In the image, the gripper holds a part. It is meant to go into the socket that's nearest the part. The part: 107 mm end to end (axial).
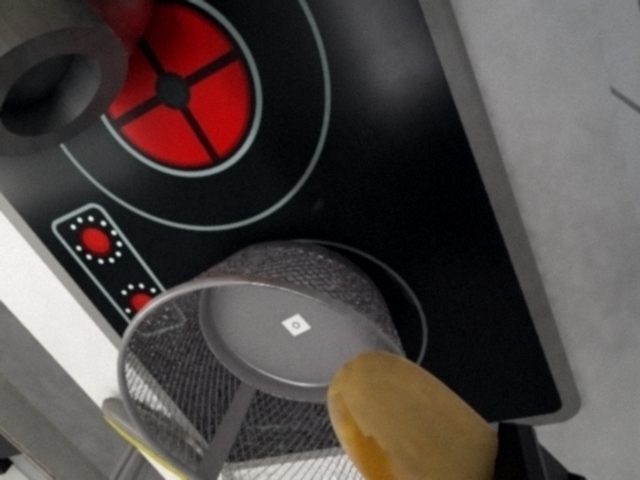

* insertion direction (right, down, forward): [-0.67, -0.74, 0.04]
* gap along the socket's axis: 105.7 mm
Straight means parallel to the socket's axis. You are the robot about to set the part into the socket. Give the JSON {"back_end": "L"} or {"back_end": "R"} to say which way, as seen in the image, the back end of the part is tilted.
{"back_end": "R"}
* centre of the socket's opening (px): (54, 96)
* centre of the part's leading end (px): (342, 367)
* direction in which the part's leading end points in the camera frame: [-0.72, -0.69, 0.00]
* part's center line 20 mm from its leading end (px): (393, 416)
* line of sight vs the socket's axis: 58°
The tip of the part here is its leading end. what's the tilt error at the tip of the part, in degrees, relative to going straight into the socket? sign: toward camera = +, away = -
+2°
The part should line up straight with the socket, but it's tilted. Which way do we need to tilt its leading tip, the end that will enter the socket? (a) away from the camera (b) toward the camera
a
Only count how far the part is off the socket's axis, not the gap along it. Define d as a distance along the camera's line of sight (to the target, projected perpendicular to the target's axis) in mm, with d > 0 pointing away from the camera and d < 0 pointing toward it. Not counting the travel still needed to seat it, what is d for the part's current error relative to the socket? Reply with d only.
10.7
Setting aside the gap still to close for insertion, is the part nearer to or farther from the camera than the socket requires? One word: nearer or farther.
farther
